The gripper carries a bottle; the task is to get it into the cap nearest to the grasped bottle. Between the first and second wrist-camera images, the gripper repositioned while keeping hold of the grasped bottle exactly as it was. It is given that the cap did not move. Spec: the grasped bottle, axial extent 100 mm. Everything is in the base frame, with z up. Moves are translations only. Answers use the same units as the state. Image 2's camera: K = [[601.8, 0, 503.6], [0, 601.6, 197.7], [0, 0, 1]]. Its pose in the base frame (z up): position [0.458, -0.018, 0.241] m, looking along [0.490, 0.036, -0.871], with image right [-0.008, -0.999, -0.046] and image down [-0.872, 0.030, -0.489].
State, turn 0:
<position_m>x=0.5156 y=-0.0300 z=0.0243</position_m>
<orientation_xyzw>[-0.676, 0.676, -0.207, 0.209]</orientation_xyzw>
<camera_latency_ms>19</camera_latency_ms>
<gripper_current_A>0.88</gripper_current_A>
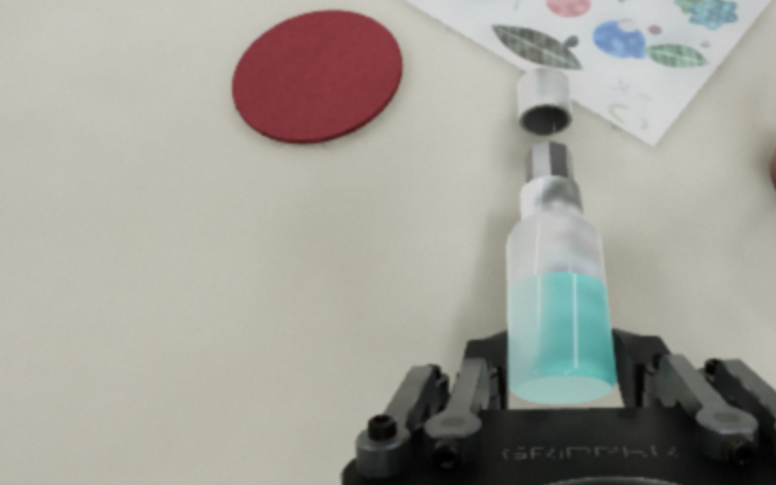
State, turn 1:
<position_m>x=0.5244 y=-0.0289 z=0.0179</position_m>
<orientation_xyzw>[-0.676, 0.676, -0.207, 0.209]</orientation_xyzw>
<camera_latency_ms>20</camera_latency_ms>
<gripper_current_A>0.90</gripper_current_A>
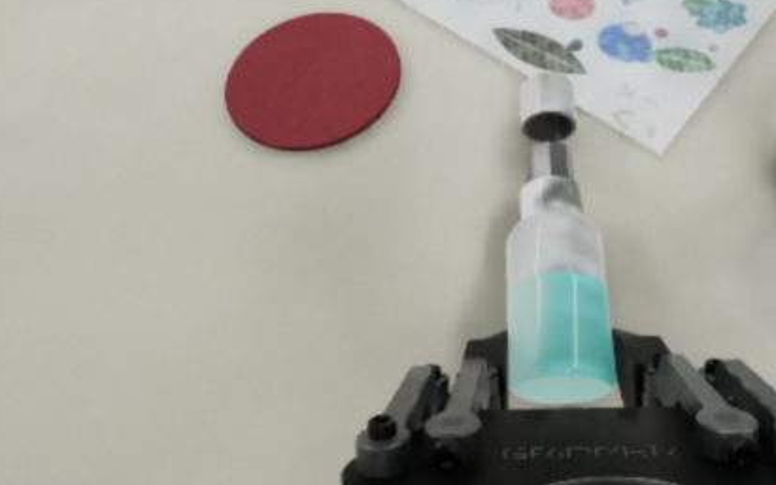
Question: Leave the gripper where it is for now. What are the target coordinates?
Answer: x=0.5244 y=-0.0289 z=0.0179
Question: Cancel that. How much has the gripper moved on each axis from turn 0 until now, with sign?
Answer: x=0.0088 y=0.0011 z=-0.0064
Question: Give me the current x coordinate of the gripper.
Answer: 0.5244 m
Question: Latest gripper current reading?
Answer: 0.90 A
